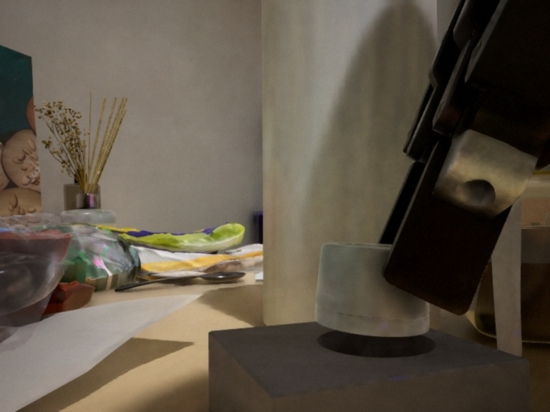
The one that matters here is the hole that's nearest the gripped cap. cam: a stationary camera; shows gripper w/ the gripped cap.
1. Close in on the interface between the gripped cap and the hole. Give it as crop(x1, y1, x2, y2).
crop(270, 212, 470, 412)
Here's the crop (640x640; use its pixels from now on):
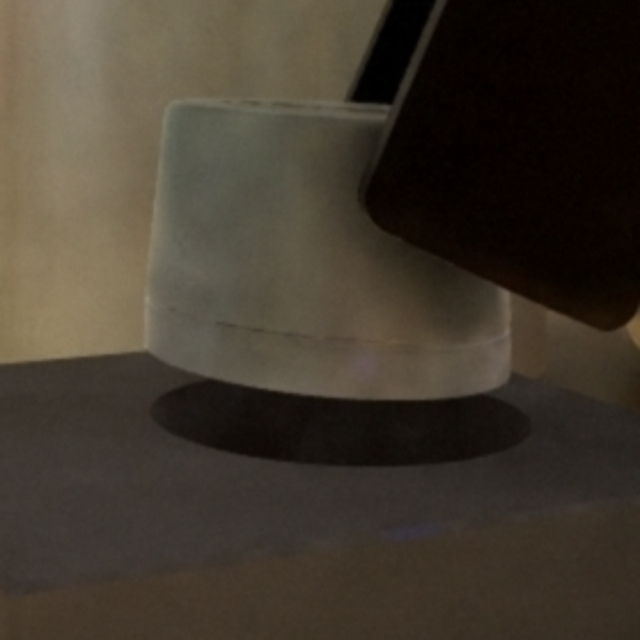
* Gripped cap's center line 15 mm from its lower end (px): [329, 183]
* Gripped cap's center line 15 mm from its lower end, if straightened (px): [319, 183]
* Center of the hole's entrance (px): [336, 413]
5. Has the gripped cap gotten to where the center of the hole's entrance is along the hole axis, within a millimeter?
No
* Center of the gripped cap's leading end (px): [323, 353]
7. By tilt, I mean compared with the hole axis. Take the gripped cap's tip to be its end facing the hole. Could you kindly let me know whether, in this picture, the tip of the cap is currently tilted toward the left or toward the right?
The tip is tilted toward the left.
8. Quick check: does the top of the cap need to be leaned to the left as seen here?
Yes.
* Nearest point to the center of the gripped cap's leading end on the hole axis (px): [335, 353]
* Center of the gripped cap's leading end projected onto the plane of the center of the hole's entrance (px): [324, 412]
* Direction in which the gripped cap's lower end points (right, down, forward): [-0.04, 1.00, -0.02]
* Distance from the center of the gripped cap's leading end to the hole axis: 1.1 mm
